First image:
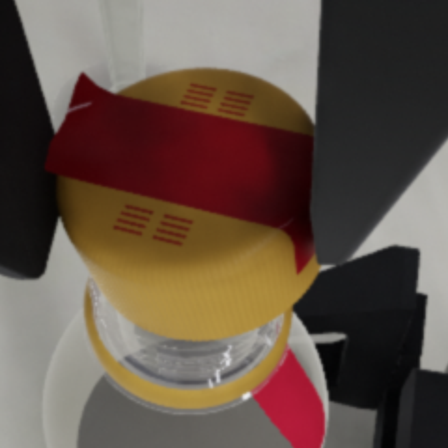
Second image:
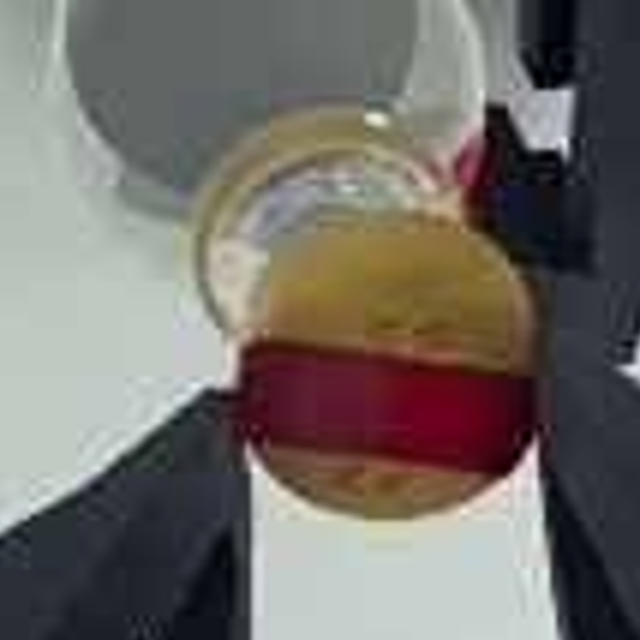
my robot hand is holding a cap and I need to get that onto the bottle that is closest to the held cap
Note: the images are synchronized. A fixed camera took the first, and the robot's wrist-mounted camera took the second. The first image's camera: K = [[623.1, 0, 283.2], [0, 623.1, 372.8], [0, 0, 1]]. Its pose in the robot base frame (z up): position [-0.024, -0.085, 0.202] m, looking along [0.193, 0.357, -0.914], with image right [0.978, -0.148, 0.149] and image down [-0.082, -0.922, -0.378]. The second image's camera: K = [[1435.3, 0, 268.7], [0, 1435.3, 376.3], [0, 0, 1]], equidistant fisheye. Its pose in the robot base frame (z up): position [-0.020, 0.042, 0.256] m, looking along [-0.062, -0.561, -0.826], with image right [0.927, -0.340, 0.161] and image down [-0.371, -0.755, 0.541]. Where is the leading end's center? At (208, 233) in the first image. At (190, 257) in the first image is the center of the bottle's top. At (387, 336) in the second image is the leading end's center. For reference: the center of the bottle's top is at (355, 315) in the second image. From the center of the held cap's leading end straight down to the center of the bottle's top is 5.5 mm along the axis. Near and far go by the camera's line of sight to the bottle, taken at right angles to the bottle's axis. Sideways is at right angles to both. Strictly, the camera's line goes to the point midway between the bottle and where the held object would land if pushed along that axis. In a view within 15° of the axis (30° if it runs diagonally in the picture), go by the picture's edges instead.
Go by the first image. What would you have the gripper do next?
Swing the cap's back end 12.7° right, pivoting on its leading end. Shift the cap 2 mm left. Then slide it straight on.
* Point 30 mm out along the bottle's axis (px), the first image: (194, 70)
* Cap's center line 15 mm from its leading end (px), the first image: (181, 144)
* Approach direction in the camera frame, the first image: [-0.15, 0.38, 0.91]
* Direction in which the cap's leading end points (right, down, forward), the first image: [0.07, 0.40, 0.91]
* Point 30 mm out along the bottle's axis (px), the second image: (427, 489)
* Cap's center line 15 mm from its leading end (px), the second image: (388, 424)
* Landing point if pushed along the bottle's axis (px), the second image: (375, 308)
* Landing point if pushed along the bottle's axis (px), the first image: (207, 258)
